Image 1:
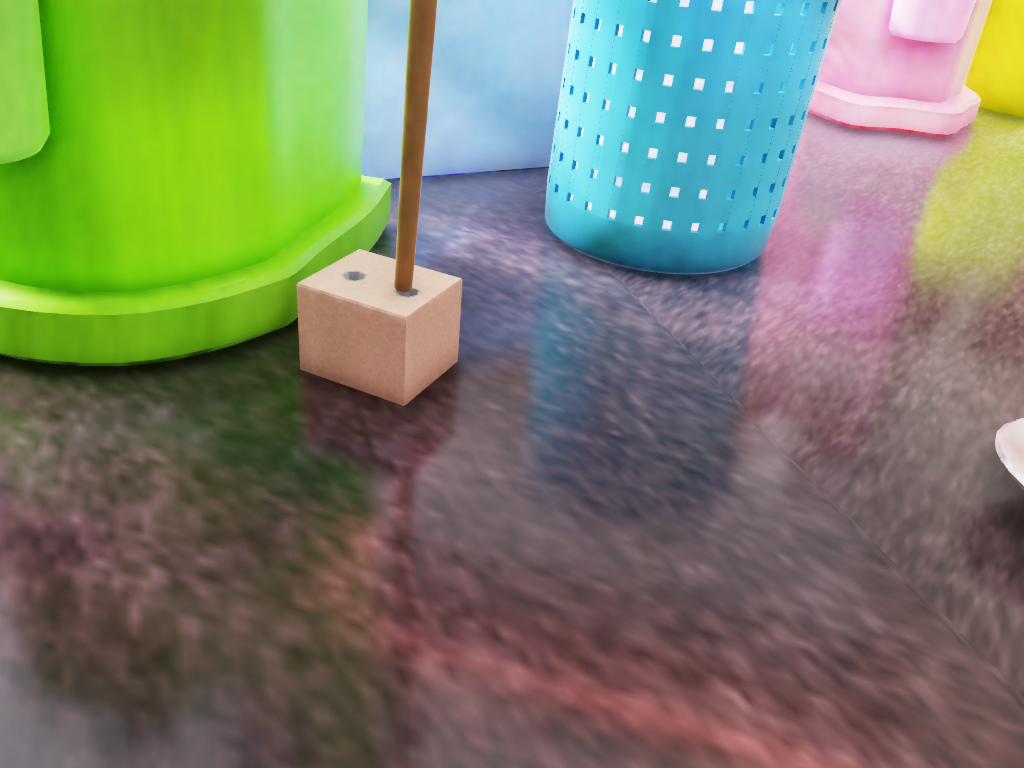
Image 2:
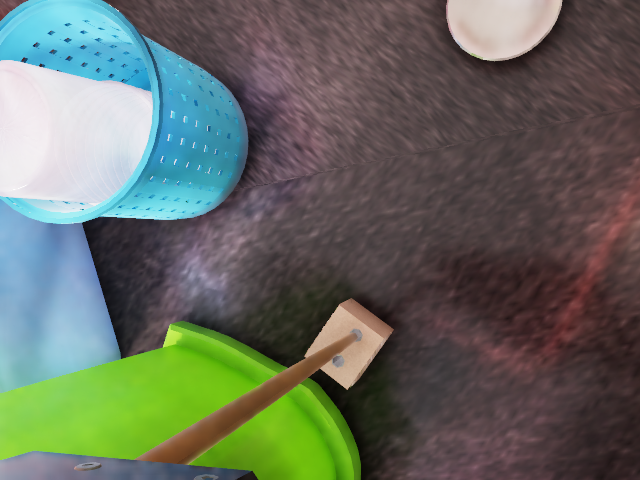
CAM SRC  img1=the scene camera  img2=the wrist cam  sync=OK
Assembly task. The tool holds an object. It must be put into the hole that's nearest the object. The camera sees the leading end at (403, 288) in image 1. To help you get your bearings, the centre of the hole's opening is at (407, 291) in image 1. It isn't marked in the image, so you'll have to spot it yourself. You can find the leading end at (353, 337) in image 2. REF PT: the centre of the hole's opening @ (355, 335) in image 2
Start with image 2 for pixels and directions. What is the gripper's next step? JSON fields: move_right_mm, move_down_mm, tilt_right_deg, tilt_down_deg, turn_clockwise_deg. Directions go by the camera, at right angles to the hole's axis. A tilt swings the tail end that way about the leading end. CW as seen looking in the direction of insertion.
{"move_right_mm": 1.3, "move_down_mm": -0.8, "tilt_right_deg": -2, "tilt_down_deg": 3, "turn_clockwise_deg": 0}
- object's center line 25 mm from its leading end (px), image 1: (410, 191)
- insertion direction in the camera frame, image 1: [-0.08, 0.85, 0.51]
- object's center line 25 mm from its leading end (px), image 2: (340, 345)
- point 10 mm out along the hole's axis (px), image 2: (350, 339)
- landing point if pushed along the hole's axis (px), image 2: (353, 336)
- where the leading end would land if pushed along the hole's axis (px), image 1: (403, 289)

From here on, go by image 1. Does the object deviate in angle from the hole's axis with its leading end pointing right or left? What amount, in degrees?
3° left
